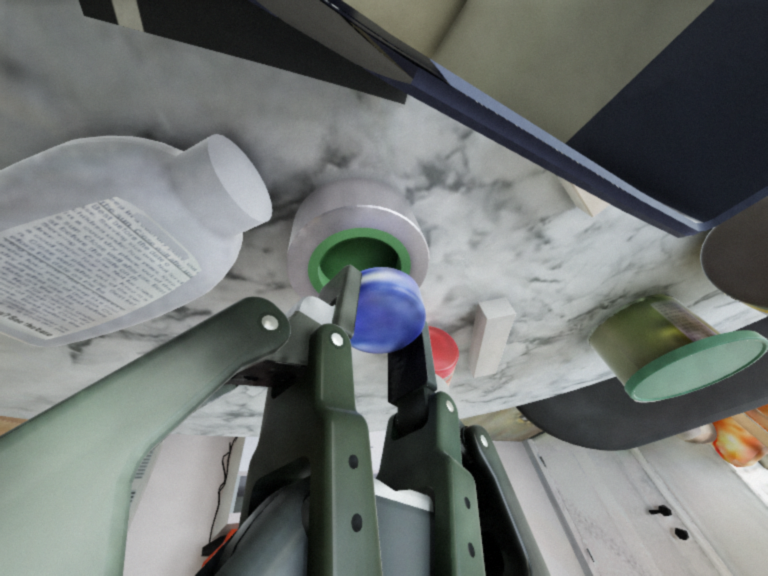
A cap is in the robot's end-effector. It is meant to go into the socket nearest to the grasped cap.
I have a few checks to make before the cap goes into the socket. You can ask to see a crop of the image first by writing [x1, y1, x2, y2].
[270, 210, 490, 430]
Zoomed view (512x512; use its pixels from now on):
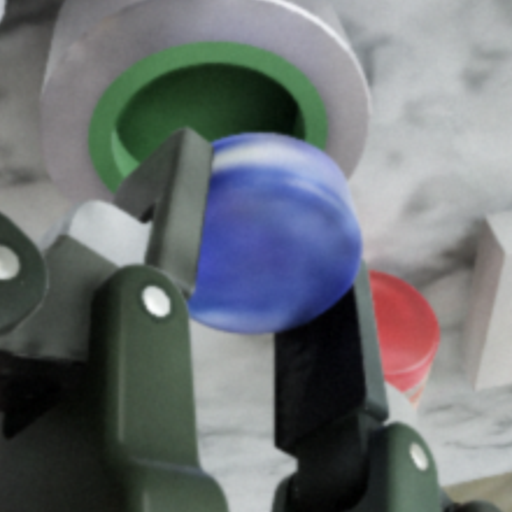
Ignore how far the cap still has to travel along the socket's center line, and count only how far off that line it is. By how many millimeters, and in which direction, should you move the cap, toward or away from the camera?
3 mm toward the camera
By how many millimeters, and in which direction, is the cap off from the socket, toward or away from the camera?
3 mm away from the camera
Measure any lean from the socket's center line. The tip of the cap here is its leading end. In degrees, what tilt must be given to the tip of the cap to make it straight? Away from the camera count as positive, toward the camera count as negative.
-9°
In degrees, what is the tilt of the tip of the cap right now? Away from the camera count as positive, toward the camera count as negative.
+9°
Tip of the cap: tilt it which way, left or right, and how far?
4° to the left
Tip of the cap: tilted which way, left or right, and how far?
4° to the right
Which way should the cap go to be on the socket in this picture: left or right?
left
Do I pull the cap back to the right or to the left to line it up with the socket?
left
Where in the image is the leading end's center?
(255,213)
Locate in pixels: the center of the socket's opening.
(211,144)
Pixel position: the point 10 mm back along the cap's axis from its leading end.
(258,245)
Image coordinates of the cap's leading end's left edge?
(160,225)
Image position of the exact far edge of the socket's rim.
(223,210)
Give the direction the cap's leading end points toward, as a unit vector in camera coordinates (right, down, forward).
[-0.06, -0.56, 0.83]
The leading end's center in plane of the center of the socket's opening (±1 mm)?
No
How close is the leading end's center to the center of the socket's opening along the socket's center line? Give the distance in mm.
20 mm
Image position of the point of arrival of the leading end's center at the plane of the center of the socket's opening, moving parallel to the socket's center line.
(244,151)
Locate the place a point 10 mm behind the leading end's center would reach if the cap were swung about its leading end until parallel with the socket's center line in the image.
(262,251)
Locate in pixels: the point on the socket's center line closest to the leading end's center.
(219,207)
